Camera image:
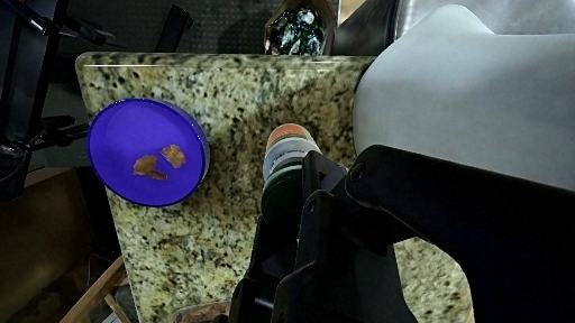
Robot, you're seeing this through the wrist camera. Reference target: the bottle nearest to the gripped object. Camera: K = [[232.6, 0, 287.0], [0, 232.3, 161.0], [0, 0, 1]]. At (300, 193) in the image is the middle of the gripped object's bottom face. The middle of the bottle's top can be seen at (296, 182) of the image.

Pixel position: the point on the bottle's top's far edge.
(301, 205)

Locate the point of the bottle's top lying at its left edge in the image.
(270, 187)

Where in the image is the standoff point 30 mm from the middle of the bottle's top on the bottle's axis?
(300, 202)

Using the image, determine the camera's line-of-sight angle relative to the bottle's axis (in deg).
24°

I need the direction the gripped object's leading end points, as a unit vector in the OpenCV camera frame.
[0.04, -0.48, 0.87]

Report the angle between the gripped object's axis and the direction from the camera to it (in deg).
37°

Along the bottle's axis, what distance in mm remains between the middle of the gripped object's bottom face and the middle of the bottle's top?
39.0 mm

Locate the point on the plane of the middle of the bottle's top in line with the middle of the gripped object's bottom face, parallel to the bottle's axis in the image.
(295, 168)

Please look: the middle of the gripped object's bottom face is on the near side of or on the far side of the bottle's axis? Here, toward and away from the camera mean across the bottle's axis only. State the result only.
Near side

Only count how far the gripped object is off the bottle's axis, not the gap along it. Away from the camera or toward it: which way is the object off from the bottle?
toward

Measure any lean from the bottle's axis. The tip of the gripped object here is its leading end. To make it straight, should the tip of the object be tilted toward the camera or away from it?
The tip should be tilted 10° away from the camera.

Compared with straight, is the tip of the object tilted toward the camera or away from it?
The tip is tilted 10° toward the camera.

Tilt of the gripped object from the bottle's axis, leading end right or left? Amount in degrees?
Right, 6°
